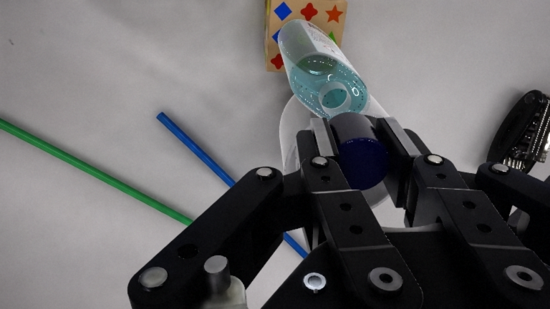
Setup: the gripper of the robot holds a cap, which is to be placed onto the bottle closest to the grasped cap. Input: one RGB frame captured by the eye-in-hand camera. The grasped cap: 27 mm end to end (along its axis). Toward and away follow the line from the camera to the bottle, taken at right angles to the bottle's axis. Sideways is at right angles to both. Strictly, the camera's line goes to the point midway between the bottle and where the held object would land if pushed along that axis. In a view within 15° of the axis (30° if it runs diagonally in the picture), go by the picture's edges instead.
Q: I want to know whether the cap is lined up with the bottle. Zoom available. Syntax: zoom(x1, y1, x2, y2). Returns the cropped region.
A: zoom(260, 40, 420, 200)
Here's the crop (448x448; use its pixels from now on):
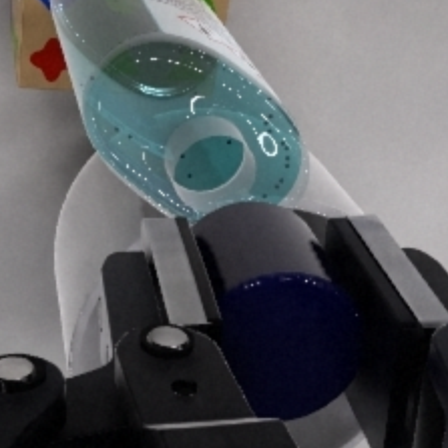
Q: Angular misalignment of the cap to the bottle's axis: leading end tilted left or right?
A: Right
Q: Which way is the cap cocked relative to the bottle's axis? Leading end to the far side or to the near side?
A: Far side
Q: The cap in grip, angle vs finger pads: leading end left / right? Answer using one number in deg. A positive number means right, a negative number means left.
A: -0.4
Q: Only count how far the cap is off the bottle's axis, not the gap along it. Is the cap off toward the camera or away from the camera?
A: away from the camera
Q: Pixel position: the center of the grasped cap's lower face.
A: (244, 268)
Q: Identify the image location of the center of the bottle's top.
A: (205, 154)
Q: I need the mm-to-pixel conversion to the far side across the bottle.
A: 4.8
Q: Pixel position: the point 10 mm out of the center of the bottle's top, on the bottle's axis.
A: (216, 175)
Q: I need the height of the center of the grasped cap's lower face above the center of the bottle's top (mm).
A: 37.3
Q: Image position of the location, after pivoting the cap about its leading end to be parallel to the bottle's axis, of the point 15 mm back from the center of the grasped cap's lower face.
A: (268, 316)
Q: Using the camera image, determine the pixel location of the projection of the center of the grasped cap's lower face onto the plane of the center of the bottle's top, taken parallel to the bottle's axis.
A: (198, 175)
